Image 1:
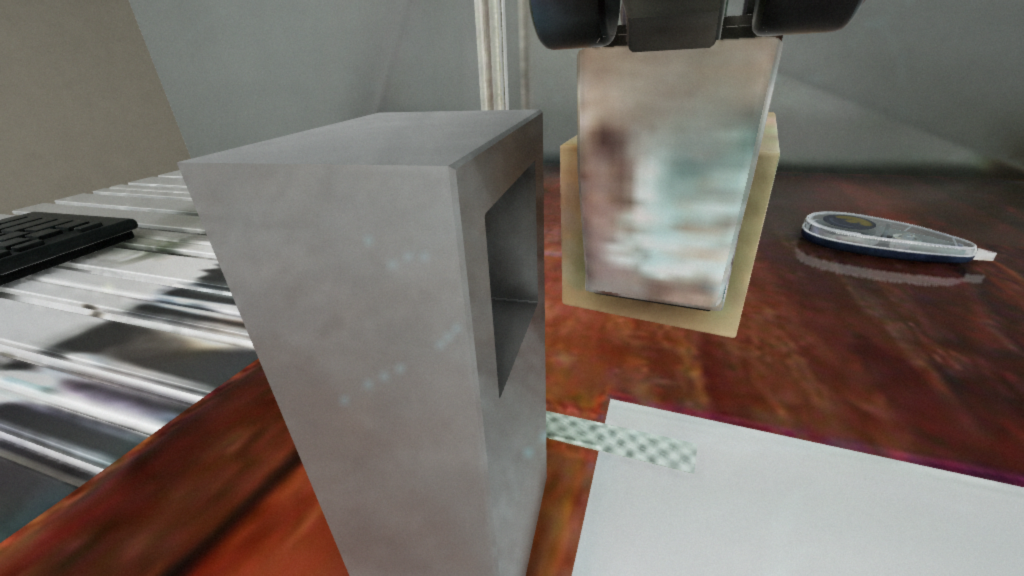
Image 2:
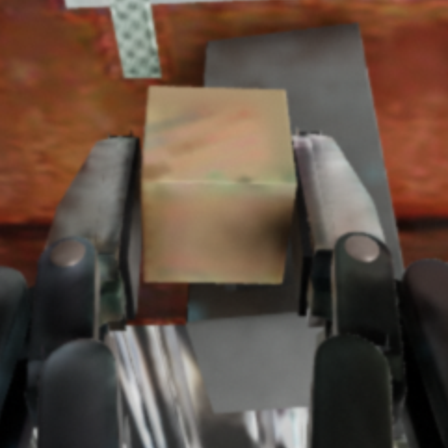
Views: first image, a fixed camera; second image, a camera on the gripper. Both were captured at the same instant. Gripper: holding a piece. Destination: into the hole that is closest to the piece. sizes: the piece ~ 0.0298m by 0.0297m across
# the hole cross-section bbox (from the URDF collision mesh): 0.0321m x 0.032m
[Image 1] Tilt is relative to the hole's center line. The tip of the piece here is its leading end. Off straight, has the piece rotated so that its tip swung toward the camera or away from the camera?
Away from the camera

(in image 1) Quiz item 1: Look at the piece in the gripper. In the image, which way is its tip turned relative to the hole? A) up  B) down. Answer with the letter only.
A

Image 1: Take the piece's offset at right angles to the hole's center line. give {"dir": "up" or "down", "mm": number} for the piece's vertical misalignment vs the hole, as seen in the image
{"dir": "up", "mm": 13.1}

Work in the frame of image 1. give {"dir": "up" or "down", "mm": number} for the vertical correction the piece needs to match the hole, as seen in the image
{"dir": "down", "mm": 13.1}

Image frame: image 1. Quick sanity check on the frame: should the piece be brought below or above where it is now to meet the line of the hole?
Below

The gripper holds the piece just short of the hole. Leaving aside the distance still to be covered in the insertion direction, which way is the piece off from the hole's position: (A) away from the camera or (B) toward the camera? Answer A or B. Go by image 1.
A

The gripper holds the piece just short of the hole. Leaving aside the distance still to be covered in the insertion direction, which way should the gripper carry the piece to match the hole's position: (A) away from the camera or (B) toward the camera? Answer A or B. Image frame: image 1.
B
